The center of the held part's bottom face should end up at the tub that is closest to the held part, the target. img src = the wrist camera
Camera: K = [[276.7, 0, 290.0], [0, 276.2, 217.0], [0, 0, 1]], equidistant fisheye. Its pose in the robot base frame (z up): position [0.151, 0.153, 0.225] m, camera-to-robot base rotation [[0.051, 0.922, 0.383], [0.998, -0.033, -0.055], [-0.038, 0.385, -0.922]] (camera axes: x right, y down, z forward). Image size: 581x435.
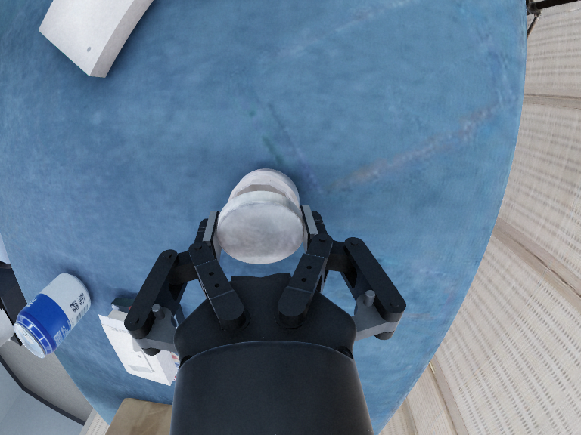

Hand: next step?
Swing the held part's tail end 13.7° left and 15.0° to the near side, pivoting on its leading end. Shift the held part 1.5 mm left. Then guide it straight on.
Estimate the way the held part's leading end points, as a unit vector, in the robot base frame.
[-0.32, -0.12, -0.94]
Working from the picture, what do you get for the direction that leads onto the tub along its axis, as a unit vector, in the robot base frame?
[0.00, 0.00, -1.00]
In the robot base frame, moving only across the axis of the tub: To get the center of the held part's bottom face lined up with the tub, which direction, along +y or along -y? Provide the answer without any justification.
-y
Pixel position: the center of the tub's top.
(261, 215)
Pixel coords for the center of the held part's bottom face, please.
(260, 224)
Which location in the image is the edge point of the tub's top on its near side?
(272, 183)
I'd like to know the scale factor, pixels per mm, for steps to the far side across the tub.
1.2
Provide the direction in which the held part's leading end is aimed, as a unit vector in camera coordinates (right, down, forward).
[-0.10, -0.66, 0.75]
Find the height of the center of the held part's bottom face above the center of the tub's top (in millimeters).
15.2 mm
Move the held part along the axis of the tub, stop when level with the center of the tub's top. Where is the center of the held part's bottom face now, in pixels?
(263, 215)
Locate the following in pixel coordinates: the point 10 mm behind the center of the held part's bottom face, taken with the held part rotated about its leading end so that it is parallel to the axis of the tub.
(258, 230)
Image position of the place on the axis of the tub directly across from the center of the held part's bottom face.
(258, 223)
